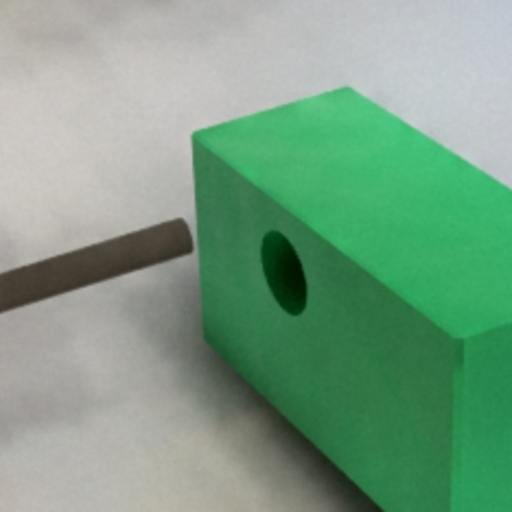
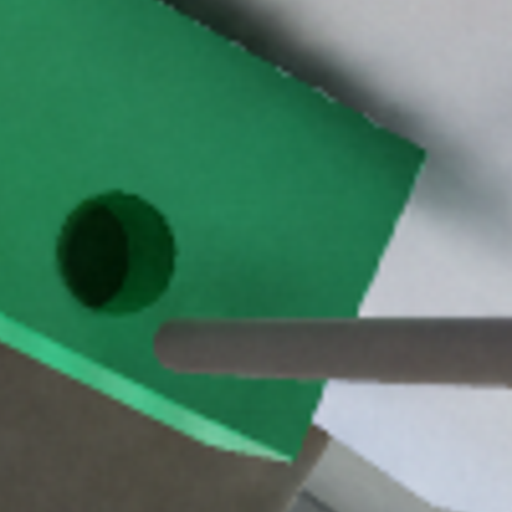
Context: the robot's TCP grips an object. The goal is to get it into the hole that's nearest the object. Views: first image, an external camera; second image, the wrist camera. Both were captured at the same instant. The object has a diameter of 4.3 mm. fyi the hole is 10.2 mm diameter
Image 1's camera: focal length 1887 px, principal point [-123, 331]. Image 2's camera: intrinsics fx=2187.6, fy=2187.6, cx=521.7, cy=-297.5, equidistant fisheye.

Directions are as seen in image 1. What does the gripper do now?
Tilt the object's tail end 5.7° toward the camera, pivoting on its leading end. Shift the object 7 mm down in the image. Then guide it straight in.
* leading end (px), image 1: [185, 235]
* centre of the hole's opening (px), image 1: [283, 273]
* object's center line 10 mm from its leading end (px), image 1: [103, 261]
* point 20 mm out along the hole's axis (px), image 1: [124, 323]
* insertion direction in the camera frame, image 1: [0.93, -0.29, 0.22]
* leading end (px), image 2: [179, 344]
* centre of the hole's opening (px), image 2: [116, 253]
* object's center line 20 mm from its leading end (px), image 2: [297, 348]
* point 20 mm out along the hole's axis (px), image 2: [196, 250]
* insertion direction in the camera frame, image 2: [-0.46, 0.24, 0.85]
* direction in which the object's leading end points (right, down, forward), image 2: [-0.55, 0.24, 0.80]
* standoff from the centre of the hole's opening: 9 mm
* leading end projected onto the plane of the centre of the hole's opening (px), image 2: [142, 341]
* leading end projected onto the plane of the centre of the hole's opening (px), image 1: [259, 212]
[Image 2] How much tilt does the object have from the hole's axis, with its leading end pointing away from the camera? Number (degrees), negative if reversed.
-5.7
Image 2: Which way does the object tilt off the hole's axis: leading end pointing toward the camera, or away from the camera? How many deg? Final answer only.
toward, 5.7°
